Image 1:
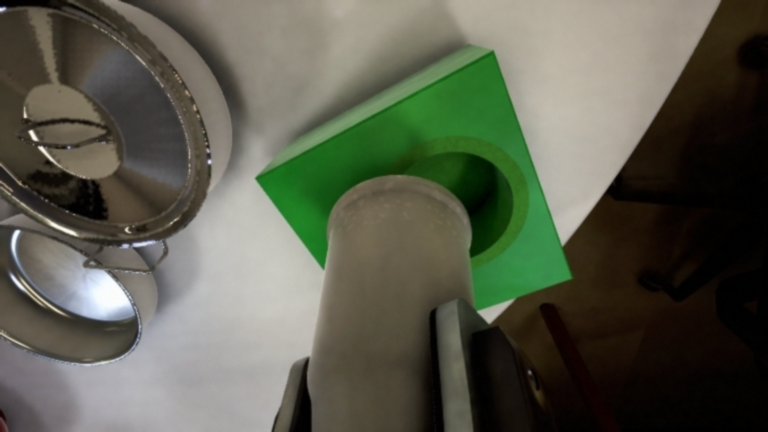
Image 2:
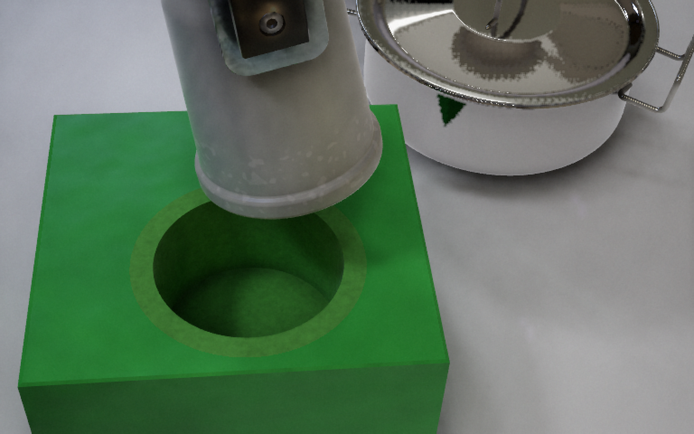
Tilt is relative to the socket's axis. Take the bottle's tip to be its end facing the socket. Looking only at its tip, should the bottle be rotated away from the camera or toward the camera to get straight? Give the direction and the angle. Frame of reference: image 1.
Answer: Away from the camera, 12°

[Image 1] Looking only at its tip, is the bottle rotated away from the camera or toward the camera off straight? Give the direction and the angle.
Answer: Toward the camera, 12°

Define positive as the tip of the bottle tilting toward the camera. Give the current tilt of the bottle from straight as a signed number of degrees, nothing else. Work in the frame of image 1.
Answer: 12

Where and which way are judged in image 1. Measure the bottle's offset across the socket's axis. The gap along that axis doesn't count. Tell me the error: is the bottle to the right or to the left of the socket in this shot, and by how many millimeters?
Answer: To the left, 18 millimeters

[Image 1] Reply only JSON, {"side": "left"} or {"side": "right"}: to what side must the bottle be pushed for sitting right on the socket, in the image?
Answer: {"side": "right"}

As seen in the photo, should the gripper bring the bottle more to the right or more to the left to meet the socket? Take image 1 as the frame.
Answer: It should bring it more to the right.

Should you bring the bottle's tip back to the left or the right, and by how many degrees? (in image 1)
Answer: The left, 3°

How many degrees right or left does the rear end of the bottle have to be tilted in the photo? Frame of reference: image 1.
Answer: 3° right.

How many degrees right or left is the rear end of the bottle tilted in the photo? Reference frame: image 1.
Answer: 3° left.

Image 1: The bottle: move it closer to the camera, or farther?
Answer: Farther

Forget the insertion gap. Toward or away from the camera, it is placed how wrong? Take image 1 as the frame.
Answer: Too much toward the camera
